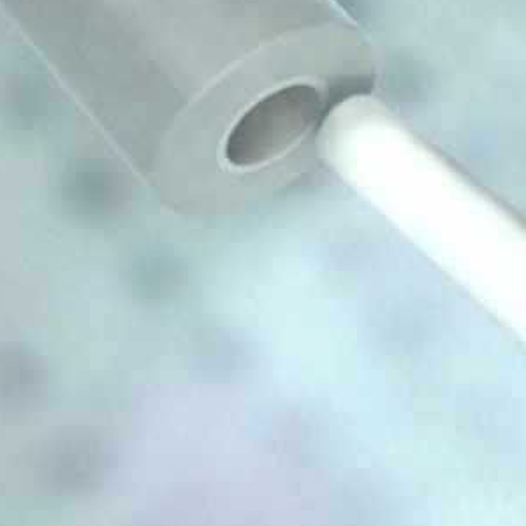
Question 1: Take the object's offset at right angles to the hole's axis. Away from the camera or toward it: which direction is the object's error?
Away from the camera.
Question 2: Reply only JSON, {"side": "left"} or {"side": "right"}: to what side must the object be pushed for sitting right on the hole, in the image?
{"side": "left"}
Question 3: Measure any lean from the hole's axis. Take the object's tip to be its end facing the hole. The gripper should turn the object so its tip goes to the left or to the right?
So the tip goes to the right.
